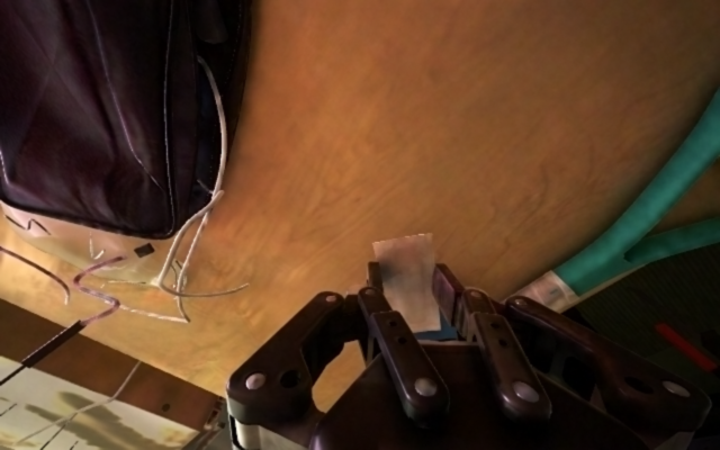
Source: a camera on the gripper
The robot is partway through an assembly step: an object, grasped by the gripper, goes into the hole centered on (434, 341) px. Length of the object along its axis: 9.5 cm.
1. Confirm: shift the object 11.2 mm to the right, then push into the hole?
Not yet. Swing the object's back end 3° to the left and 6° away from the viewer, pivoting on its leading end. Then make that move, and slide it straight in.
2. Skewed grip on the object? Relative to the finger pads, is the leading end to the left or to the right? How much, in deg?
right, 14°
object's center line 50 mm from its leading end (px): (410, 289)
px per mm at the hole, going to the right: 1.2
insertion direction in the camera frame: [0.28, 0.86, 0.43]
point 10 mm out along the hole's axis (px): (433, 333)
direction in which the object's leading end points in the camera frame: [0.22, 0.82, 0.53]
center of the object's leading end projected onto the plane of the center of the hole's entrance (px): (421, 343)
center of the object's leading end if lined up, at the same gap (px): (432, 330)
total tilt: 7°
